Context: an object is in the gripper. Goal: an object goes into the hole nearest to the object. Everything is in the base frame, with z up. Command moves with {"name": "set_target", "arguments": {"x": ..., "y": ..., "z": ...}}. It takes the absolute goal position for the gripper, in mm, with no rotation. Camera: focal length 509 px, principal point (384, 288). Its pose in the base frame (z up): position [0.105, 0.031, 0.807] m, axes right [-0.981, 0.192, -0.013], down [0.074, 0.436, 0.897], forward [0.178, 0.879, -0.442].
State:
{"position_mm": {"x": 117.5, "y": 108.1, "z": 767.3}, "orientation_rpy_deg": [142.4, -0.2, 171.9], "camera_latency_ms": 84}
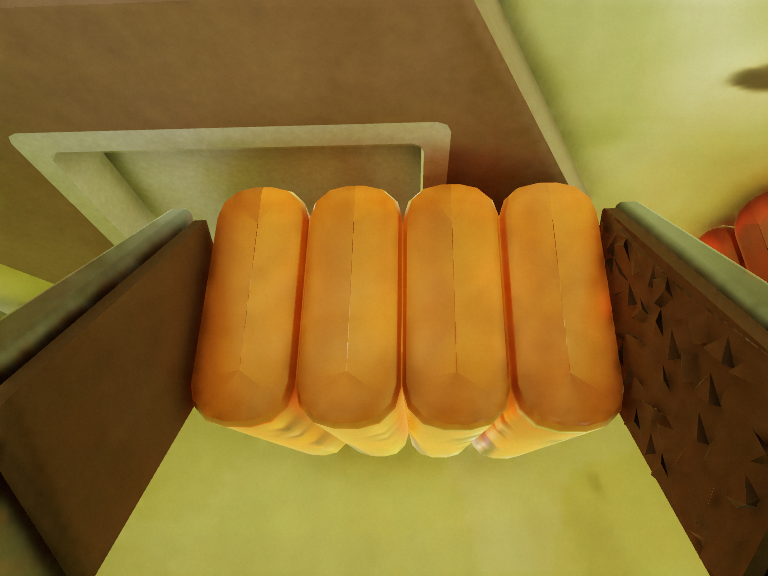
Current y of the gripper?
108.1 mm

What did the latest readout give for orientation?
[142.4, -0.2, 171.9]

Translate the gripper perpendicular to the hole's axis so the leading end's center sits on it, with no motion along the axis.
{"name": "set_target", "arguments": {"x": 148.8, "y": 107.6, "z": 767.3}}
